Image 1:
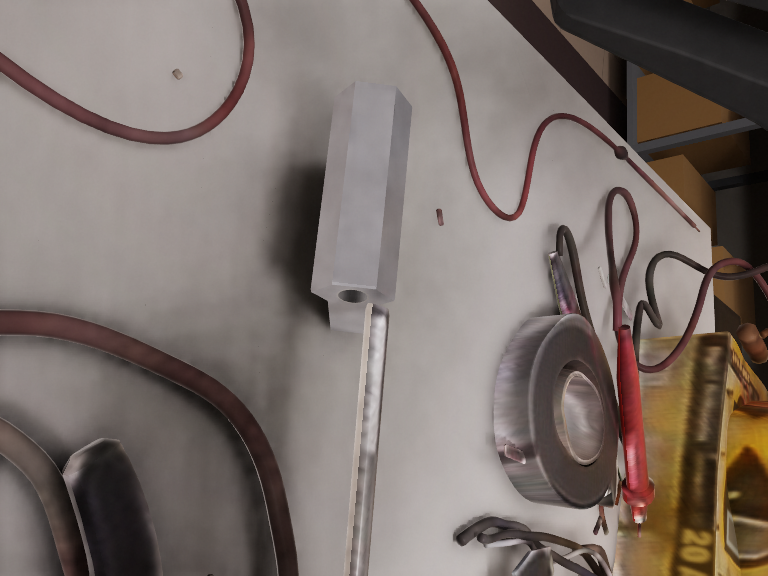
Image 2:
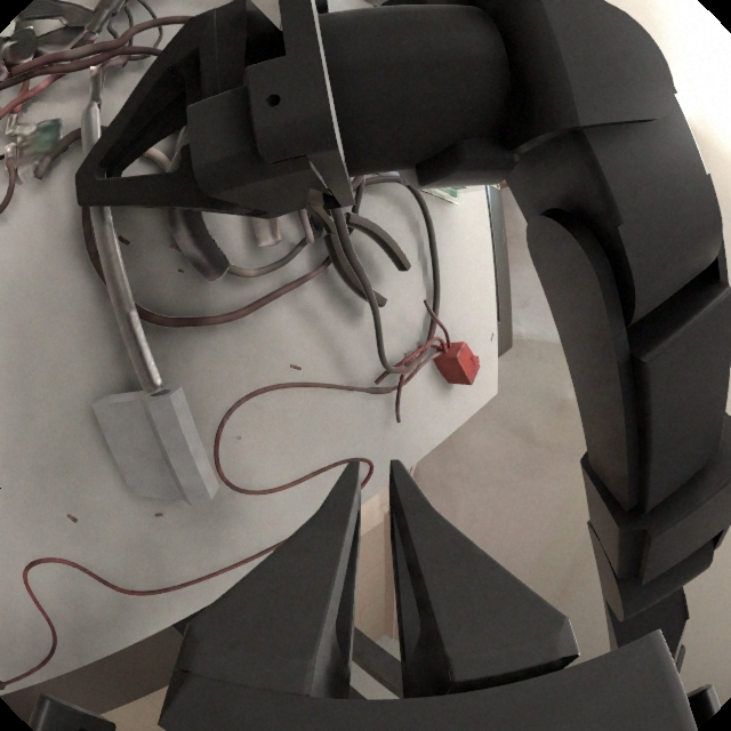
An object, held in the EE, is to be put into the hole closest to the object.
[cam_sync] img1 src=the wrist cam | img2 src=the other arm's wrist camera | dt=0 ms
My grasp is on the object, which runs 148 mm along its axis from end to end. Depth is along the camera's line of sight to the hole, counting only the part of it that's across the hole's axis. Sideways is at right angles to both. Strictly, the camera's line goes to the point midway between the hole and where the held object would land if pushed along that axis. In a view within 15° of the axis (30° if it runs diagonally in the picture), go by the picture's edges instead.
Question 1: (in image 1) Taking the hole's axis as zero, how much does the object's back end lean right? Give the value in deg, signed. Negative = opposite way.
0.8
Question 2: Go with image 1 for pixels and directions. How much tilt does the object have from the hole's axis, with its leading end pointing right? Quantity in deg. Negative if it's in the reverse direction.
-0.8
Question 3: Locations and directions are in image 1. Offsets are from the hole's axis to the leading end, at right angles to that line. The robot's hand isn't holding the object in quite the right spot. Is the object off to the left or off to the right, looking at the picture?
It's off to the right.
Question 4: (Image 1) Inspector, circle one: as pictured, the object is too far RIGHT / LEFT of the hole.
Right
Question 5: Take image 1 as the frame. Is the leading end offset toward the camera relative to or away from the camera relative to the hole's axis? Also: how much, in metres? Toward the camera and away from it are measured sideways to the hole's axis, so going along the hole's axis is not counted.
Toward, 0.0023 m
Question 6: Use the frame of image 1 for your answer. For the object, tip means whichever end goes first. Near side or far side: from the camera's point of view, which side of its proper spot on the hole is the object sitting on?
Near side
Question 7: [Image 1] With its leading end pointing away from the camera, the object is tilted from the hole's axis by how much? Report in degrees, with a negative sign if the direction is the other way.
-4.6
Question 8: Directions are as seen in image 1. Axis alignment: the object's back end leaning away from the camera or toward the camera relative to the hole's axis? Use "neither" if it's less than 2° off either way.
Away
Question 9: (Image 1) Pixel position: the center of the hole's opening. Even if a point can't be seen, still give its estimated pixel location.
(352,296)
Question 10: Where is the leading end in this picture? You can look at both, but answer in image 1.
(377,303)
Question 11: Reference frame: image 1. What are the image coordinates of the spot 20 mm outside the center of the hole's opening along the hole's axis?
(343,379)
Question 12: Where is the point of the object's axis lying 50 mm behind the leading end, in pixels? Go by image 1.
(359,524)
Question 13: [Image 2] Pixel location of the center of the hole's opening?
(160,392)
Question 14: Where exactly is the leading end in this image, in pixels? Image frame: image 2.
(155,394)
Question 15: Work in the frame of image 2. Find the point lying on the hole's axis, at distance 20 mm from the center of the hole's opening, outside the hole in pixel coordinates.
(146,347)
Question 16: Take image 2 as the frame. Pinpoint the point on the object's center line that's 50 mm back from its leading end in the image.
(114,274)
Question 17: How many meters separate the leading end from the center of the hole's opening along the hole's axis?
0.0016 m
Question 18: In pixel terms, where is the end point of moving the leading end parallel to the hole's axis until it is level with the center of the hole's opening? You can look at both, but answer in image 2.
(157,398)
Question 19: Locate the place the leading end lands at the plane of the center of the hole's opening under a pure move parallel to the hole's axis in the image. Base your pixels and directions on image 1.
(378,296)
